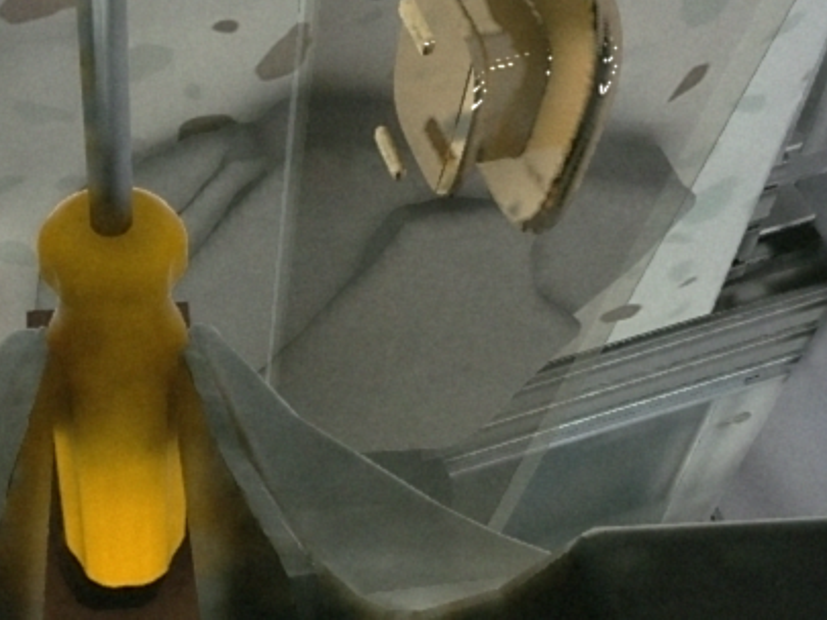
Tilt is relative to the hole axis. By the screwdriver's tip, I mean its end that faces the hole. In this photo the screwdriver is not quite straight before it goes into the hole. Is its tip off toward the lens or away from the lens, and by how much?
Toward the lens, 9°
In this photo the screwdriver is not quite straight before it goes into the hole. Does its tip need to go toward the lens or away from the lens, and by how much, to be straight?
Away from the lens, 9°
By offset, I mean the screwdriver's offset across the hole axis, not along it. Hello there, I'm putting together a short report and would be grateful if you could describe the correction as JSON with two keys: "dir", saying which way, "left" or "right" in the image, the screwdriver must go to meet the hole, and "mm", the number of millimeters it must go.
{"dir": "left", "mm": 2}
